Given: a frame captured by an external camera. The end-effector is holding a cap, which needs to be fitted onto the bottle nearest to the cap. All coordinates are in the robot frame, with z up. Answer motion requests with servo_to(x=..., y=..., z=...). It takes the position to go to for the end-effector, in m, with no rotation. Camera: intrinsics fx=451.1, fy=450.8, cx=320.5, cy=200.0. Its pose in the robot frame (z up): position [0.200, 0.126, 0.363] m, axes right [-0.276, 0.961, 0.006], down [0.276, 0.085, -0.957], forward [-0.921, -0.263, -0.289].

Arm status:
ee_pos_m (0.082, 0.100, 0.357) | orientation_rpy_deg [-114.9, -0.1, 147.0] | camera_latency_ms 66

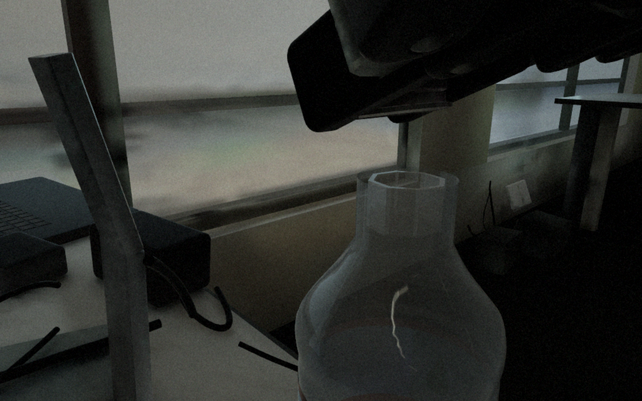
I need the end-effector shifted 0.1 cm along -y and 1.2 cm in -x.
servo_to(x=0.070, y=0.099, z=0.357)
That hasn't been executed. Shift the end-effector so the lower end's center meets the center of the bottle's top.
servo_to(x=0.070, y=0.103, z=0.339)
